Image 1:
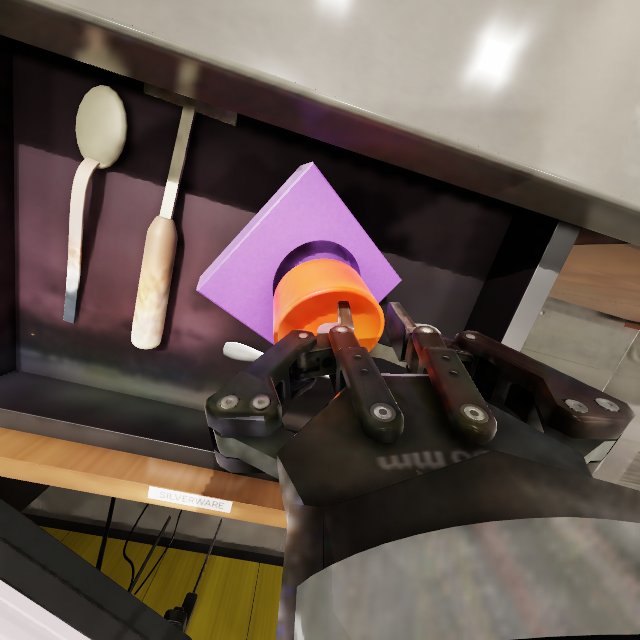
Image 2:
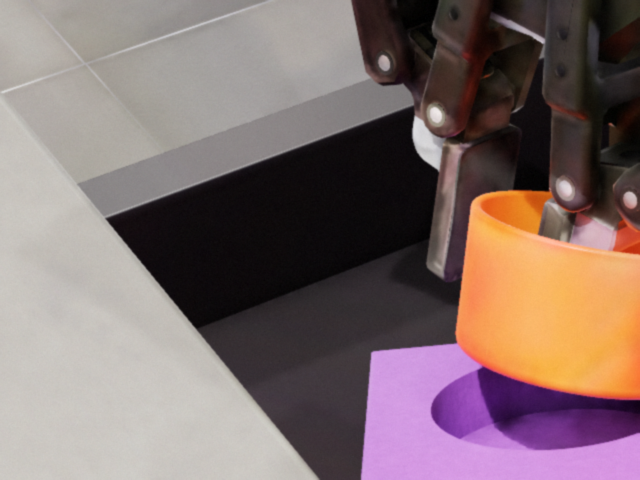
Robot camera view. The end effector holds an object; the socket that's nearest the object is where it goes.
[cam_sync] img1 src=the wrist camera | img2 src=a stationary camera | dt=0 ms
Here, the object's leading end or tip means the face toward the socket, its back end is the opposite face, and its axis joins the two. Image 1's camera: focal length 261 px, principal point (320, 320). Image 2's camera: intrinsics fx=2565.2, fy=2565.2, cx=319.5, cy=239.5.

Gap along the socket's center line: 8 mm
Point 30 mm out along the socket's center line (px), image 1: (335, 305)
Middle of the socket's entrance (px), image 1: (319, 288)
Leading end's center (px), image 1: (319, 298)
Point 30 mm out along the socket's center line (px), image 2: (546, 278)
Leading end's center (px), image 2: (574, 364)
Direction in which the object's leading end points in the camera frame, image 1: [-0.18, -0.64, 0.75]
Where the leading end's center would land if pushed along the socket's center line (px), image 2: (577, 394)
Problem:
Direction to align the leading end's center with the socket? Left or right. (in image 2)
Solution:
Left
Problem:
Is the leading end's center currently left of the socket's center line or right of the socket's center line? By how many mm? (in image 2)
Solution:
5 mm right
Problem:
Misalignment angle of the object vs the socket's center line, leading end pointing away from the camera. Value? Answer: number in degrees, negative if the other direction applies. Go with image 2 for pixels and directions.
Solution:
-6
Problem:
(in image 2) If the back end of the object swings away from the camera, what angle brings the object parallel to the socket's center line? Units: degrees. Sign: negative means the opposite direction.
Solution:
-6
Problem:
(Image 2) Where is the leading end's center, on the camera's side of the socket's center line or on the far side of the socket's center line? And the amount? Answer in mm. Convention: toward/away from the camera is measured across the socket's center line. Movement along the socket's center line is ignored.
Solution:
2 mm to the far side
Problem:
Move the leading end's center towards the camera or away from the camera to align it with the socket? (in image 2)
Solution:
Towards
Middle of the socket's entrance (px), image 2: (558, 398)
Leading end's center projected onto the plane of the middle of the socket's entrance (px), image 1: (315, 294)
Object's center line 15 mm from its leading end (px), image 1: (323, 313)
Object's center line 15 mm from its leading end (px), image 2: (585, 302)
